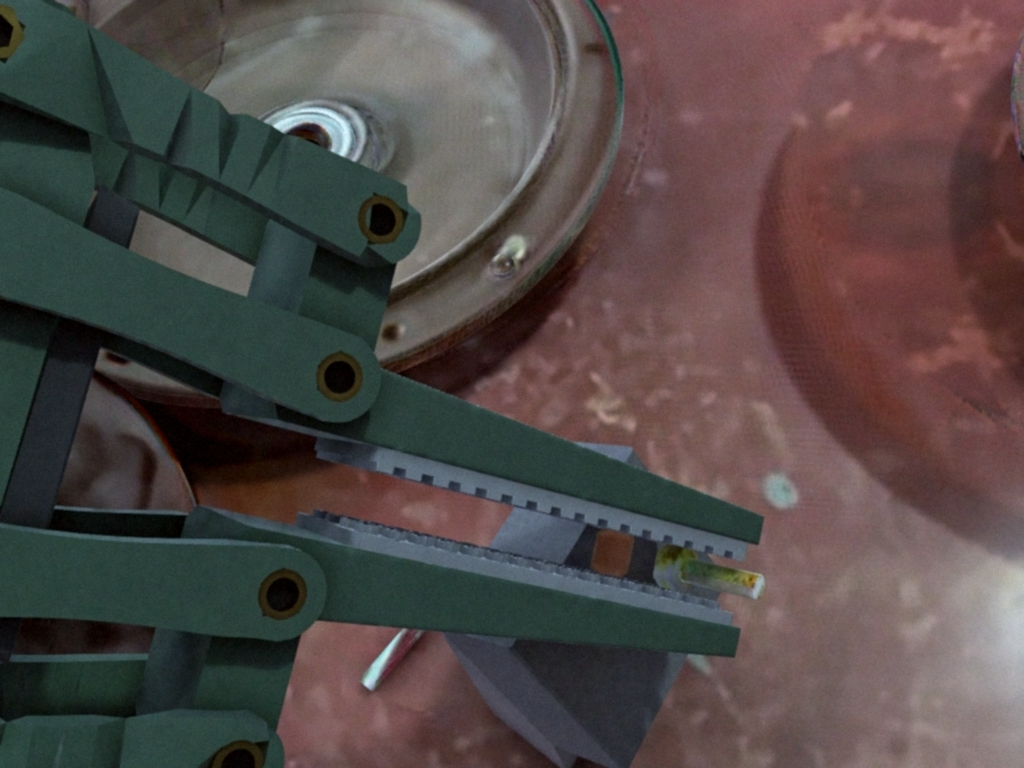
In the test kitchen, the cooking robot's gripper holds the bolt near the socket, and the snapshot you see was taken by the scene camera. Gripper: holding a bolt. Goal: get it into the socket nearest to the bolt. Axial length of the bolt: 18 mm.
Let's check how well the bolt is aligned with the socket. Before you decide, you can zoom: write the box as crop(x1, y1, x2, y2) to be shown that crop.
crop(560, 440, 800, 680)
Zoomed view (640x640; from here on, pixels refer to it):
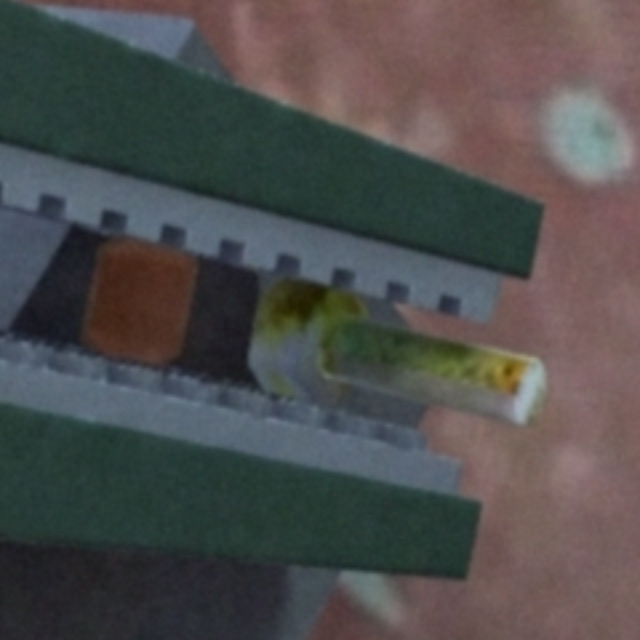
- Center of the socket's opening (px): (140, 300)
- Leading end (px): (282, 333)
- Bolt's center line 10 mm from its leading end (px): (422, 359)
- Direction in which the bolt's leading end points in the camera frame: [-0.76, -0.06, 0.65]
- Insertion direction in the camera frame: [-0.68, -0.03, 0.73]

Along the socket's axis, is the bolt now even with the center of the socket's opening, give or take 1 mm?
No
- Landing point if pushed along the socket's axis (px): (145, 307)
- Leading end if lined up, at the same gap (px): (277, 326)

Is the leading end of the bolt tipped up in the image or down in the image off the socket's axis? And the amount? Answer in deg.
0 degrees

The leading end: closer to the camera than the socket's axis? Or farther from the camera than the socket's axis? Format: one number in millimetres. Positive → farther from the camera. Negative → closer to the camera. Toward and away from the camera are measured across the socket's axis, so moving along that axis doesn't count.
0.6

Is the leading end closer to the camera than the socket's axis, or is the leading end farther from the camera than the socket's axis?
Farther

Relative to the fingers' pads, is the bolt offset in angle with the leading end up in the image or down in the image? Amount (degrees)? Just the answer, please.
3 degrees down

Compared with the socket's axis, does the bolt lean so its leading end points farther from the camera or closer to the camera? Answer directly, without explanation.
Closer

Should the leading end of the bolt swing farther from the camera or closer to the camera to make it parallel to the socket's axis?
Farther
